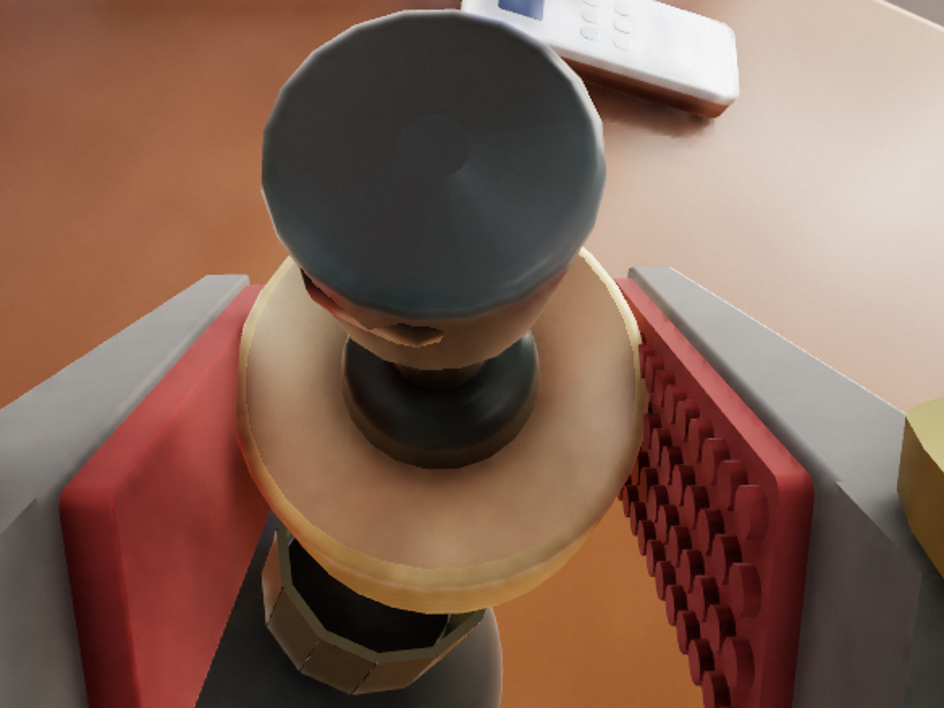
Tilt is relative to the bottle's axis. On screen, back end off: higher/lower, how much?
Lower, 11°
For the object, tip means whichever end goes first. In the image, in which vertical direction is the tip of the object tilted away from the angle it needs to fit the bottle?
Up
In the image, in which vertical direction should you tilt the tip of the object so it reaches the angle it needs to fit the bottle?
Down
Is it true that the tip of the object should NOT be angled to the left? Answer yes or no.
no
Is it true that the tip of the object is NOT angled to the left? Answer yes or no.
yes
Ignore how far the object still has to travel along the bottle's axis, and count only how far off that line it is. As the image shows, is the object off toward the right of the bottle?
No
